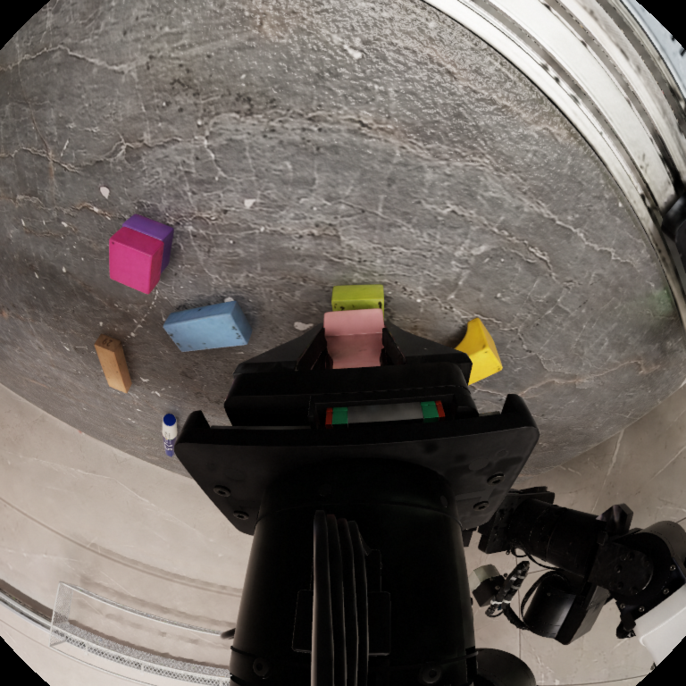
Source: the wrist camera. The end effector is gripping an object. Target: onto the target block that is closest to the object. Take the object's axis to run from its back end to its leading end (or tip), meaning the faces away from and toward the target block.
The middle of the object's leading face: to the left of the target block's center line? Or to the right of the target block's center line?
Left

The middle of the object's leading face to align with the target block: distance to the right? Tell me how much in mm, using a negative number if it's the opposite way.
+2.3

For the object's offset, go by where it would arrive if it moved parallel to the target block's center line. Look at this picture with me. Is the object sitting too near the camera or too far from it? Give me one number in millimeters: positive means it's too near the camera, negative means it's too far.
+8.6 mm

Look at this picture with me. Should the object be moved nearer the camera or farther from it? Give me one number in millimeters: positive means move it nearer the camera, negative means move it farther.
-8.6 mm

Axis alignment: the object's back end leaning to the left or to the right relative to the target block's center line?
Right

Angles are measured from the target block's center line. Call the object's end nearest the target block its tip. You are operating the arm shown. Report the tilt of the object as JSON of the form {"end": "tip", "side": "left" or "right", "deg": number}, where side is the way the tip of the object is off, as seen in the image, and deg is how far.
{"end": "tip", "side": "left", "deg": 4}

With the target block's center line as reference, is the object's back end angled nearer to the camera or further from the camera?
Further

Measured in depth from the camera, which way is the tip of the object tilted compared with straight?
Toward the camera
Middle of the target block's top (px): [360, 337]
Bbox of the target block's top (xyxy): [330, 299, 384, 368]
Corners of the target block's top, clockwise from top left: [330, 300], [384, 299], [383, 368], [340, 368]
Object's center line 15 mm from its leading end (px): [357, 363]
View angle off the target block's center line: 46 degrees
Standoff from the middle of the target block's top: 10.6 mm
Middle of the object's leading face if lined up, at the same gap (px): [359, 350]
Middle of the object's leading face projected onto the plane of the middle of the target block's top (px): [356, 327]
